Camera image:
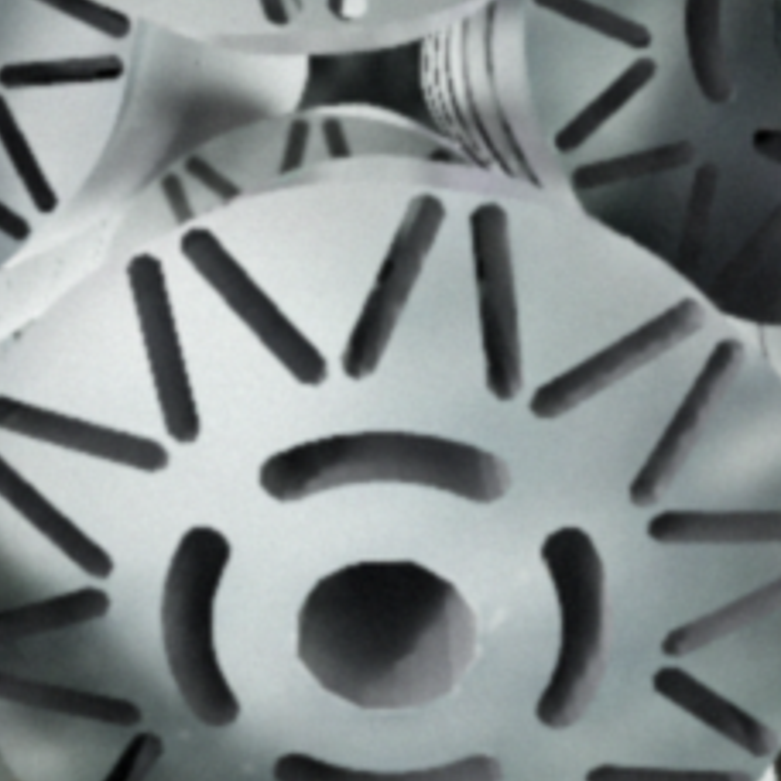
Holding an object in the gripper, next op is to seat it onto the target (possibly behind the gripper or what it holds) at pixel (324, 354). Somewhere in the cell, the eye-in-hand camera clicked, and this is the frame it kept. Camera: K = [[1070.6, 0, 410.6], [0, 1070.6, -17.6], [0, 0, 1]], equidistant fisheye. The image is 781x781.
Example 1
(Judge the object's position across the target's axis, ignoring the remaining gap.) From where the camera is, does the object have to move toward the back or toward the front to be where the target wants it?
front
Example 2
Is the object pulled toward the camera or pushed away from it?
pushed
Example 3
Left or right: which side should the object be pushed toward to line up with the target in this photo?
left
